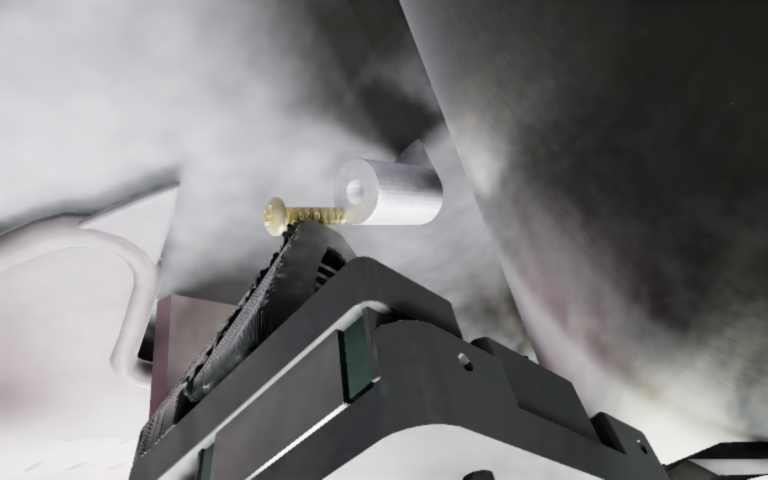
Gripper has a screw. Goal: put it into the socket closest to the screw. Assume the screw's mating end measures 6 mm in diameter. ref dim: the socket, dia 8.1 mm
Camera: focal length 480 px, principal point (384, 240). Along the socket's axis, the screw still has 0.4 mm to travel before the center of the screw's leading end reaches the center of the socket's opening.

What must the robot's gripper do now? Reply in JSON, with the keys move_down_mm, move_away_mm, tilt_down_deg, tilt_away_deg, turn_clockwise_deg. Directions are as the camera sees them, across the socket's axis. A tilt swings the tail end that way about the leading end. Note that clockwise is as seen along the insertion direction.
{"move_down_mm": -8.4, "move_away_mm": -6.1, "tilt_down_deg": -1, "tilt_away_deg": -6, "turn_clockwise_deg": 0}
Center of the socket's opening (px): (355, 191)
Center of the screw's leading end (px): (341, 215)
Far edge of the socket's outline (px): (346, 191)
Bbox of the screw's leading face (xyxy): [336, 207, 346, 224]
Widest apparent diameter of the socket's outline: 24 px
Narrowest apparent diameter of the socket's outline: 17 px
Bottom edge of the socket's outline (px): (354, 203)
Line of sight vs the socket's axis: 46 degrees
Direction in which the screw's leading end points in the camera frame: [0.75, -0.04, 0.66]
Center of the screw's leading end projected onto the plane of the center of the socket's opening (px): (342, 215)
